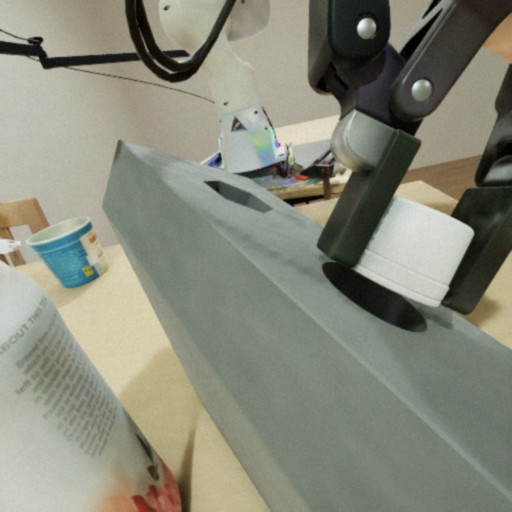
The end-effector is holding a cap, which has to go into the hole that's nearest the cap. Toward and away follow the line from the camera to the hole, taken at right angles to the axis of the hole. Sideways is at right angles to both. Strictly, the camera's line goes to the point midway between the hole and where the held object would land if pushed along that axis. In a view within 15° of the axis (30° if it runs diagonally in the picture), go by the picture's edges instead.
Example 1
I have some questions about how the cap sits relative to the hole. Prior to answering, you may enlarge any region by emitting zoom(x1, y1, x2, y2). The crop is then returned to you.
zoom(260, 170, 470, 380)
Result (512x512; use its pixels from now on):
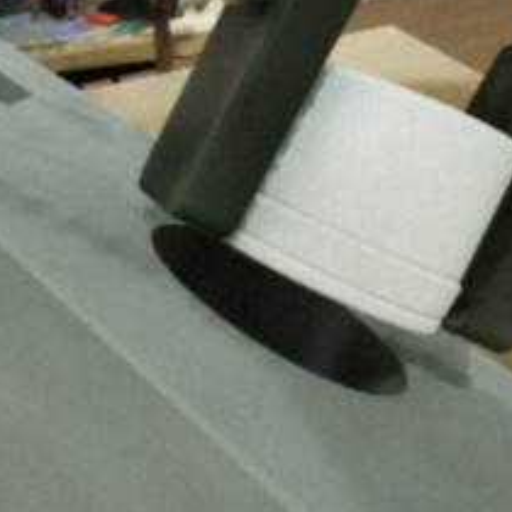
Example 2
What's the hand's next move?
Swing the cap's back end 5 degrees to the right and 7 degrees nearer to the camera, pivoting on its leading end. Then guide it straight in.
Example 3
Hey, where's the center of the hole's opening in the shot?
[274, 299]
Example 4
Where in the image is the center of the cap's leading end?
[301, 267]
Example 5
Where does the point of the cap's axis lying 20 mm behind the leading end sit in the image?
[380, 126]
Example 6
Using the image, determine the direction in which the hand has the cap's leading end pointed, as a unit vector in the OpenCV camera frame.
[-0.40, 0.89, 0.22]
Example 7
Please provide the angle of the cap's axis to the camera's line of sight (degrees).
84 degrees
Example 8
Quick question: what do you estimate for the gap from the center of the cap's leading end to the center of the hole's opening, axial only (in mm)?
6 mm
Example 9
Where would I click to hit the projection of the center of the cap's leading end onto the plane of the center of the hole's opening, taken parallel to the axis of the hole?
[278, 301]
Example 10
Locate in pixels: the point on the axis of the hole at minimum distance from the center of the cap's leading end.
[297, 265]
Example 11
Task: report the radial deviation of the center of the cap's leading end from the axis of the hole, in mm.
0 mm
